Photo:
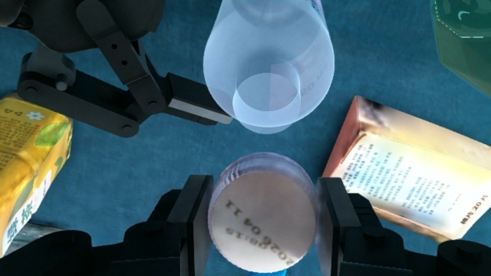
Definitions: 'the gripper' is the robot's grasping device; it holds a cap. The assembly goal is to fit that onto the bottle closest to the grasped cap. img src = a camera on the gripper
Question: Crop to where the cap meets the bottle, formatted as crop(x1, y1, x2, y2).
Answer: crop(160, 6, 430, 276)
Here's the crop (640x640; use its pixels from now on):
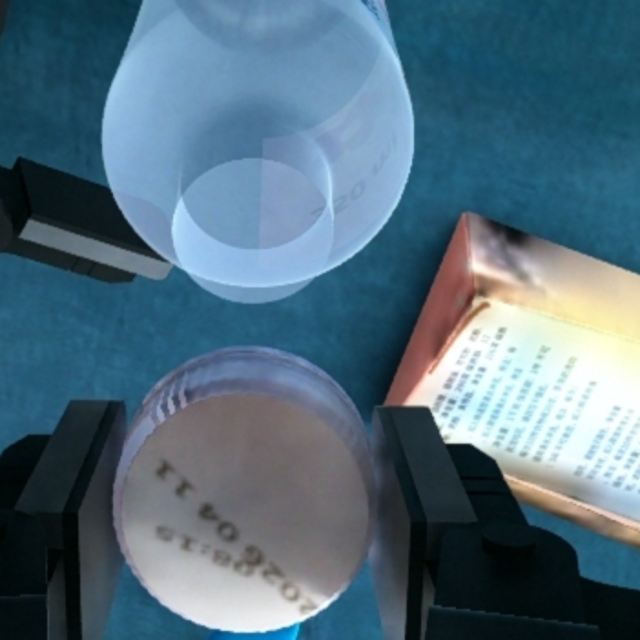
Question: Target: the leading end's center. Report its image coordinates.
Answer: (247, 466)
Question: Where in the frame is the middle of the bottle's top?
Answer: (252, 233)
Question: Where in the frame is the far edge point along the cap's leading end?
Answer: (244, 583)
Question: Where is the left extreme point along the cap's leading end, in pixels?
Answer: (124, 462)
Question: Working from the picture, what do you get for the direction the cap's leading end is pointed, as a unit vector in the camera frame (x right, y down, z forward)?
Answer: [0.05, -0.16, 0.99]
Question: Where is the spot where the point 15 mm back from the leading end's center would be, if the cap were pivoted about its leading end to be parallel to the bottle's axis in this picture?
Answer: (245, 541)
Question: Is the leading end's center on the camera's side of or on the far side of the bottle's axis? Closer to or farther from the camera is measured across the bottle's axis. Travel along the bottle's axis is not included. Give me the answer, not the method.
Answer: far side
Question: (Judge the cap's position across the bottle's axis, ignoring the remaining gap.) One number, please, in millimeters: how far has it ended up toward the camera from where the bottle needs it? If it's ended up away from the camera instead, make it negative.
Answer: -16 mm
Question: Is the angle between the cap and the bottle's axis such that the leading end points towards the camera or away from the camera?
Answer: away
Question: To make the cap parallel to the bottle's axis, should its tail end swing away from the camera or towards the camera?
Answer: away
